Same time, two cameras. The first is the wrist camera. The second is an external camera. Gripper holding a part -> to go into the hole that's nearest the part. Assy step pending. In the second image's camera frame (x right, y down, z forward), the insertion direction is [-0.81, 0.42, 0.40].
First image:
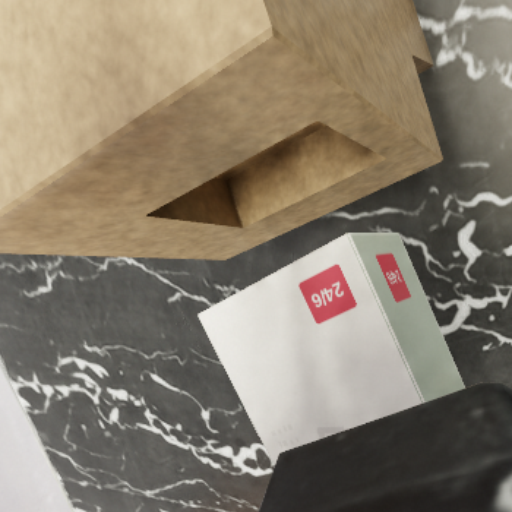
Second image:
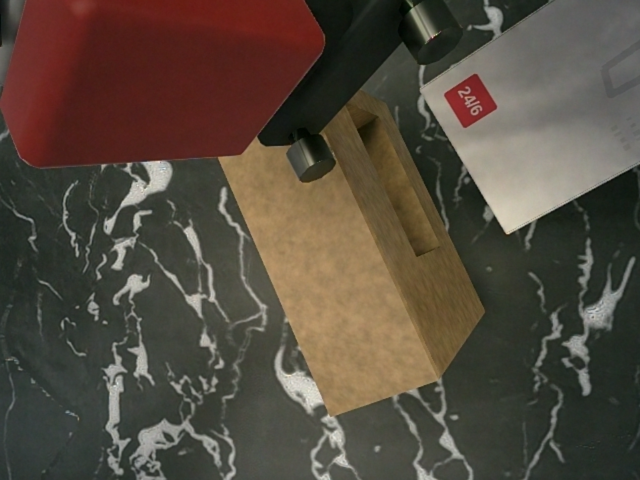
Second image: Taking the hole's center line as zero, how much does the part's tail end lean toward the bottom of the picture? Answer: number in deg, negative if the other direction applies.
-4
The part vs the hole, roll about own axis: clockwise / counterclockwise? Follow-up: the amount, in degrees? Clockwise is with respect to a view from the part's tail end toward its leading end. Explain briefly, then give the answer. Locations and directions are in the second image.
Across its leading end, its midline runs from (427,100) to (507,234)
Matched to the hole, that would run from (426,100) to (507,234)
So it's rolled about 0°
Answer: 0°
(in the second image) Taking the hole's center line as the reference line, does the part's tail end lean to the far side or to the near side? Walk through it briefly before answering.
Leading end at (466,165)
50 mm back along its center line: (614,76)
If it were straight, that would be at (623,85)
The difference has a component of 2.7 px to the far side
At about 0.58 px/mm, that's 2.7 / 0.58 = 4.7 mm
Its tail end leans asin(4.7 / 50) = 5° that way, so its leading end points to the near side
Answer: far side
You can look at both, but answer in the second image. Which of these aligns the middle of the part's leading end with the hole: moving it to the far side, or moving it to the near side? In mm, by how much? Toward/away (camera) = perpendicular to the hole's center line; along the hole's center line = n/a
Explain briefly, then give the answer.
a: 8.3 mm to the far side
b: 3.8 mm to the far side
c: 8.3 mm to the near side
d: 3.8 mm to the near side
The second image: leading end at (466,165), hole at (395,179)
The first image: leading end at (302,271), hole at (272,185)
Let g be the gap along the axis, d the offset away from the second image's camera, and s the offset downward in the second image
s ≈ 6.8 mm
In the second image it looks 22.7 mm out along the axis: 0.97 g + 0.24 d = 22.7
In the first image it looks 0.2 mm across the axis (right is positive): 0.65 d - 0.76 s = 0.2
Solving: g = 21.4 mm, d = 8.3 mm
Answer: c
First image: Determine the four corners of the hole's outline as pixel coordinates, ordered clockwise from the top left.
(144,215), (317,120), (386,158), (242,228)
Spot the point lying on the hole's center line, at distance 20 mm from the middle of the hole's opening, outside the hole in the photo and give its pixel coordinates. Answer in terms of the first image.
(297,259)
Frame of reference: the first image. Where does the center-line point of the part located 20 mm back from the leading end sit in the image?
(331,334)
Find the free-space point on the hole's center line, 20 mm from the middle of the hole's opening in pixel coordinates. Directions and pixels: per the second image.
(450,150)
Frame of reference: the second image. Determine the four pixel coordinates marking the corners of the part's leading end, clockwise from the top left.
(418,88), (434,110), (508,233), (506,235)
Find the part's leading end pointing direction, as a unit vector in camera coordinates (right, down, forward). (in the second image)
[-0.81, 0.49, 0.32]
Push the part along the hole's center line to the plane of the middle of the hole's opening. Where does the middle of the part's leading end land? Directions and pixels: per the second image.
(409,194)
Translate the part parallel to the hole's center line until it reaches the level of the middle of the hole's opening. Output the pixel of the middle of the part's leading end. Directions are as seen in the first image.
(277,198)
